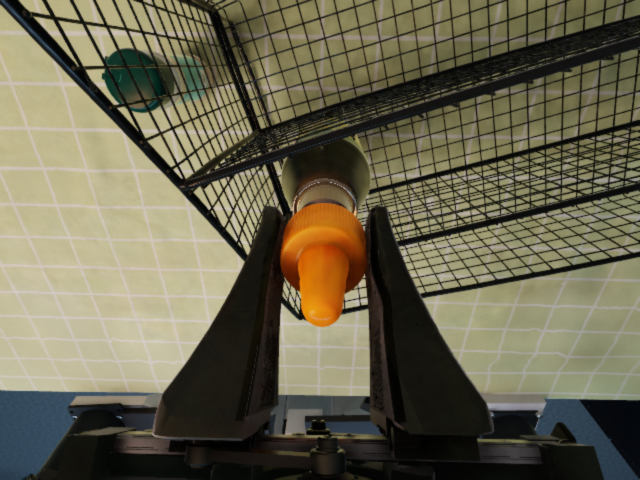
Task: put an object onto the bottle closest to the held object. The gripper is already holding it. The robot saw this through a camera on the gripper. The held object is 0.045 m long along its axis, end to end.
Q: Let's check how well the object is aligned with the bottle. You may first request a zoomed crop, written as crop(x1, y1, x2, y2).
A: crop(190, 110, 410, 330)
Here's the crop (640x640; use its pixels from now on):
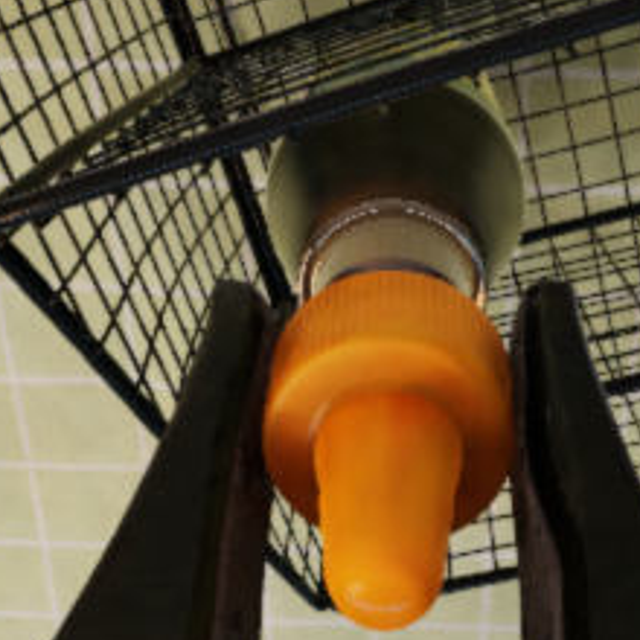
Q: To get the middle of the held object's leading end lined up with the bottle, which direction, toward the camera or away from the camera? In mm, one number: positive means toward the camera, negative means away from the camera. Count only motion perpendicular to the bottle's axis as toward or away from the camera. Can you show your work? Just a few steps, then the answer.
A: Leading end at [390, 377], bottle at [392, 300]
Gap along the axis ≈ 31.3 mm
Pushed straight on, it lands at [393, 289]
Its miss has a component of 11.1 px toward the camera
Scale that way ≈ 5.68 px/mm
Offset = 11.1 / 5.68 = 2.0 mm
Final answer: -2.0
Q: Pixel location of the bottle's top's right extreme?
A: [471, 303]
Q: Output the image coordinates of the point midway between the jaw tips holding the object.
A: [390, 318]
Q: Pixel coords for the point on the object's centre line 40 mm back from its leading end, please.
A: [384, 574]
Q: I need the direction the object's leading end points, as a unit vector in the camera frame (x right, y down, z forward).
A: [0.03, -0.48, 0.88]
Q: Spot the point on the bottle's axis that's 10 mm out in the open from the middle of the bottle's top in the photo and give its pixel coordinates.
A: [391, 325]
